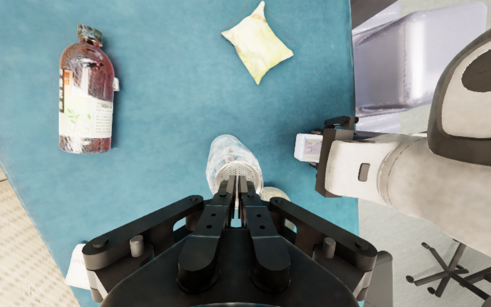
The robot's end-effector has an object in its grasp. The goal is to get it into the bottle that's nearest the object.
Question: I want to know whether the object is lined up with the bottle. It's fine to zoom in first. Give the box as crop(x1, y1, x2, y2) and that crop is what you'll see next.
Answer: crop(180, 120, 290, 230)
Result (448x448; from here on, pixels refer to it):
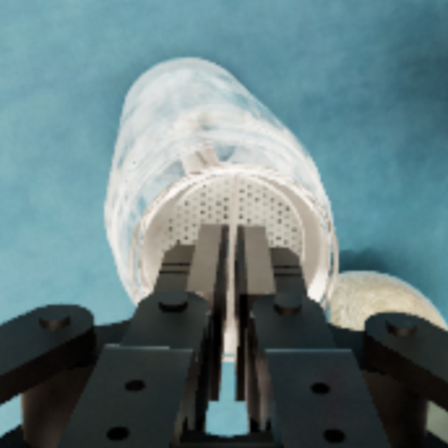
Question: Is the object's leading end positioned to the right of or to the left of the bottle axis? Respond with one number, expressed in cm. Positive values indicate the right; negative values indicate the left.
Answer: 0.1
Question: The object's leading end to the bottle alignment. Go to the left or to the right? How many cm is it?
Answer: 0.1 cm left
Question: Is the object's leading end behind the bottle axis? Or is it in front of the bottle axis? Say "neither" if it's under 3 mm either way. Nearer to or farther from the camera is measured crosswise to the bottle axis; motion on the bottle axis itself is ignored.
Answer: neither
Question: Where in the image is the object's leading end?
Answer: [232, 245]
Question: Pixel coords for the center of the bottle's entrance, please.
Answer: [227, 243]
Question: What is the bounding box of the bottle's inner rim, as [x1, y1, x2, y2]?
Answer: [125, 145, 324, 335]
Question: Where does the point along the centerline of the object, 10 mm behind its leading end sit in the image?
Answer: [234, 260]
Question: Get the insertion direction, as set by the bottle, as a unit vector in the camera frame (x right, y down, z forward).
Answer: [-0.17, -0.20, 0.97]
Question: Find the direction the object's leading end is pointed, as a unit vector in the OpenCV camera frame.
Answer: [-0.10, -0.19, 0.98]
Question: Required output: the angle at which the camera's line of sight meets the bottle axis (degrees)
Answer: 21.3
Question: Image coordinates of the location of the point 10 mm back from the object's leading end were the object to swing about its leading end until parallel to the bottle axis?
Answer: [237, 260]
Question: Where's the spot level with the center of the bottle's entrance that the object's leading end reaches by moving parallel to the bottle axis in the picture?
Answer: [230, 239]
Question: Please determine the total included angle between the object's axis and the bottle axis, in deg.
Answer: 4.2
